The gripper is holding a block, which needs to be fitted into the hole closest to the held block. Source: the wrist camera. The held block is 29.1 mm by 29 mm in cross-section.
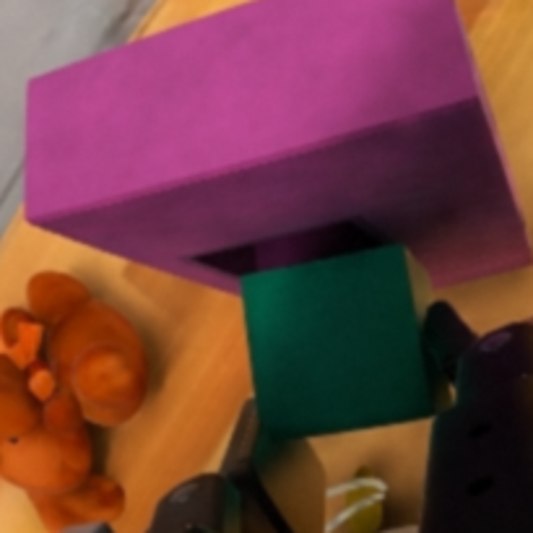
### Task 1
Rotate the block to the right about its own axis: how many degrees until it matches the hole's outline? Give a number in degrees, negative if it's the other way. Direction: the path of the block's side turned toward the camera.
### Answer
-3
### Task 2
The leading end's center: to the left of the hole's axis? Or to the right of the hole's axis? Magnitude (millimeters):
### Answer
right, 7.3 mm
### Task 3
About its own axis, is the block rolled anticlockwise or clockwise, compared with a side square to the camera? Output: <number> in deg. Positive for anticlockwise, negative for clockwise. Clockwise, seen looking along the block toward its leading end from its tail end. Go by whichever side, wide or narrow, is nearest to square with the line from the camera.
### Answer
14
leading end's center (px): (340, 274)
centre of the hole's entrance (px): (298, 256)
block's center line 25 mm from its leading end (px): (362, 407)
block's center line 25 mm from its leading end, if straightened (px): (364, 406)
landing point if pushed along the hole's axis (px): (336, 249)
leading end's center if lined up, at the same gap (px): (302, 281)
